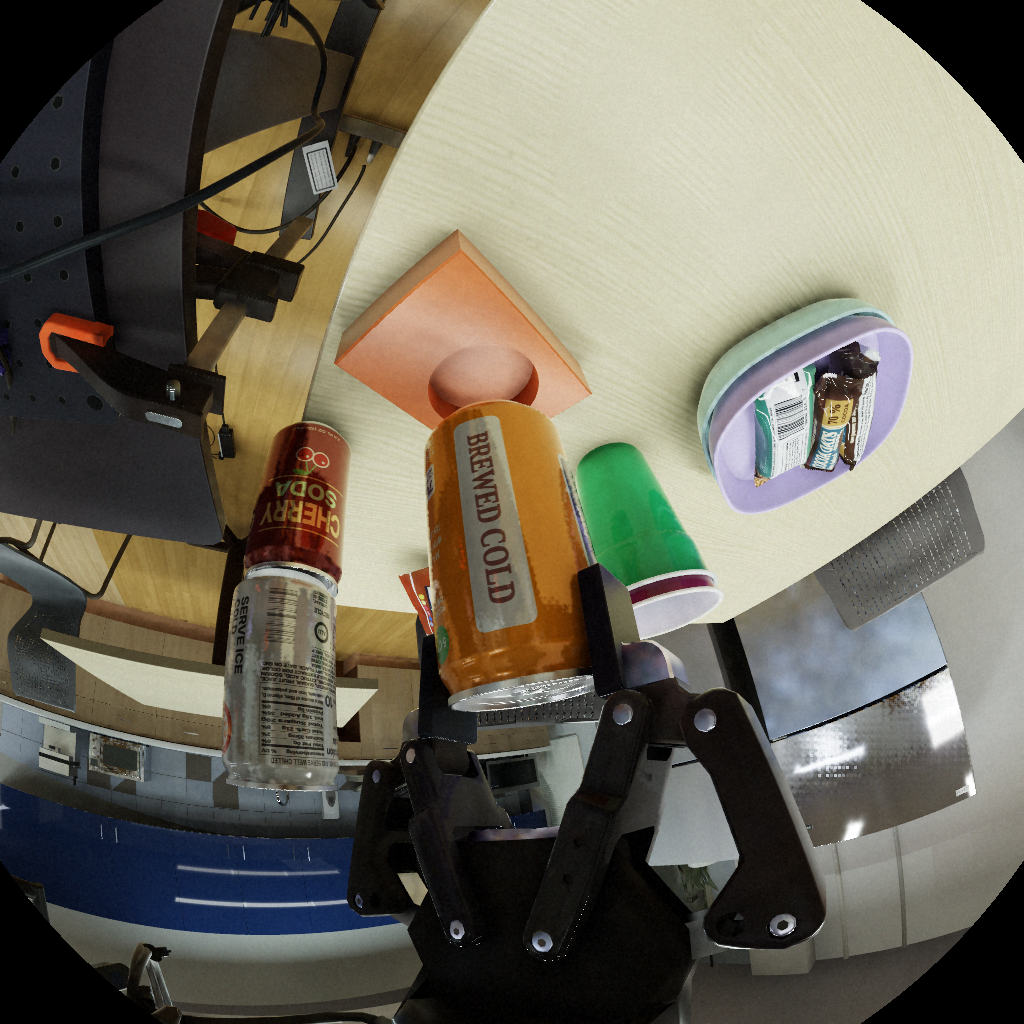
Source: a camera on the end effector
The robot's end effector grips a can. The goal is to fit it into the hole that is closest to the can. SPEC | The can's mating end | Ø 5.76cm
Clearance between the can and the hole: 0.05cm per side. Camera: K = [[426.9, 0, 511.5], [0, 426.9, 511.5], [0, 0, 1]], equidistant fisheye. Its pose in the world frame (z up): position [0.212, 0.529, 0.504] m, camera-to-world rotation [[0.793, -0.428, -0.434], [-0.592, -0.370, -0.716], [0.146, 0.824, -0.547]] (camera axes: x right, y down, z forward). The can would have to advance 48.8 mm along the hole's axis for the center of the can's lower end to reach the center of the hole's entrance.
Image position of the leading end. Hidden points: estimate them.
(489, 438)
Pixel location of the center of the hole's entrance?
(483, 389)
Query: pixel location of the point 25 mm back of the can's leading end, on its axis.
(498, 485)
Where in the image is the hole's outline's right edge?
(538, 381)
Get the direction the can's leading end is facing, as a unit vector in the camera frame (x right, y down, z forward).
[-0.16, -0.84, 0.53]
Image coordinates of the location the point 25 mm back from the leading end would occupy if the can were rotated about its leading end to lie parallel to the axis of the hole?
(497, 484)
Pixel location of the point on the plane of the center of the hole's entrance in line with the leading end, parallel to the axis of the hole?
(479, 370)
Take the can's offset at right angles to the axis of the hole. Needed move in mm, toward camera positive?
-13.6 mm
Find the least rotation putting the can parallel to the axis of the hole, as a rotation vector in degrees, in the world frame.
[-2, 0, 0]
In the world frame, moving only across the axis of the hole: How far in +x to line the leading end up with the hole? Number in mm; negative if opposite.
-6.6
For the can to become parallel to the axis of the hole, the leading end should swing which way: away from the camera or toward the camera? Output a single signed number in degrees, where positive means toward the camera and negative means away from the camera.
-1
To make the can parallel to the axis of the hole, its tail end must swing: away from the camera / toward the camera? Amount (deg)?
1 deg toward
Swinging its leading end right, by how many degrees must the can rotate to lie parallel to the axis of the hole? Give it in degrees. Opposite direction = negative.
1
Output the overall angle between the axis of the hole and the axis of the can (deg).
2
